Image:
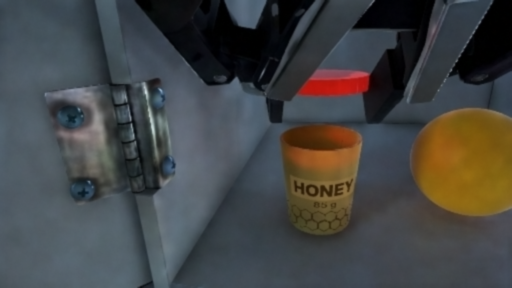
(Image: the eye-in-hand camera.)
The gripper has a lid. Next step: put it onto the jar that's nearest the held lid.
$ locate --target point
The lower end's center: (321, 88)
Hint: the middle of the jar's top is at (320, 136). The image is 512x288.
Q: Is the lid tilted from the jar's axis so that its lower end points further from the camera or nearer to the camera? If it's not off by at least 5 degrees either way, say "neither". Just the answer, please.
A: neither
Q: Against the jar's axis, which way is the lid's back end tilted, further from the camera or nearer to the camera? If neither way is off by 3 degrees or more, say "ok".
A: ok
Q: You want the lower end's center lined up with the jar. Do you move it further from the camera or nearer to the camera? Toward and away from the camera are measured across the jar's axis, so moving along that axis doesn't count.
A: nearer
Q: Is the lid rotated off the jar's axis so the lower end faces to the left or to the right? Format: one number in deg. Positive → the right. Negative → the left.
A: -1
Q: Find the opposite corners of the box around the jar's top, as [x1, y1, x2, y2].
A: [279, 124, 362, 151]
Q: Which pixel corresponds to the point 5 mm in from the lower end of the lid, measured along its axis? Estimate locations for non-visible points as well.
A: (321, 79)
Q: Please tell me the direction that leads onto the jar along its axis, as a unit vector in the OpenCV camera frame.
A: [0.05, 0.94, 0.34]
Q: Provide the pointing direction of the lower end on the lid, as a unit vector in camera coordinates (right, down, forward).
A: [0.03, 0.95, 0.32]
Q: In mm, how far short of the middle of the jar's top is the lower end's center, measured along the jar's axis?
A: 26 mm
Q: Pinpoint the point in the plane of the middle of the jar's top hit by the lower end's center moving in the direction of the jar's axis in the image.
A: (320, 132)
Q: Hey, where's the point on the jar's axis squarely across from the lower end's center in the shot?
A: (321, 90)
